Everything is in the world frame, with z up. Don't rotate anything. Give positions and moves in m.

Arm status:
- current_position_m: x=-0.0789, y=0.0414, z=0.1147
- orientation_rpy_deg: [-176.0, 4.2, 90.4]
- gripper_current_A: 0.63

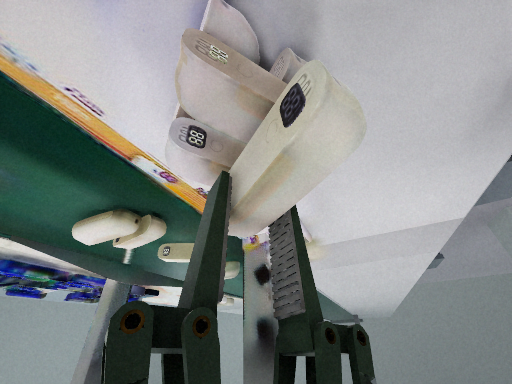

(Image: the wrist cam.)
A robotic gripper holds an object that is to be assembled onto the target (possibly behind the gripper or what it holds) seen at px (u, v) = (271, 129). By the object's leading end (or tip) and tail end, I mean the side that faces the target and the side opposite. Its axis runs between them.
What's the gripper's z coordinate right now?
0.1147 m

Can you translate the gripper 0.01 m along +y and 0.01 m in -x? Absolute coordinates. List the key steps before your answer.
Now at x=-0.0789, y=0.0414, z=0.1147
Move by x=-0.0100, y=0.0100, z=0.0000
x: -0.0789 - 0.0100 = -0.0889
y: 0.0414 + 0.0100 = 0.0514
z: 0.1147 + 0.0000 = 0.1147
=> x=-0.0889, y=0.0514, z=0.1147

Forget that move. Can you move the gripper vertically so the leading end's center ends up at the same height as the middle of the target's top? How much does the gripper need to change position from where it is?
x=0.0000, y=0.0000, z=-0.0073
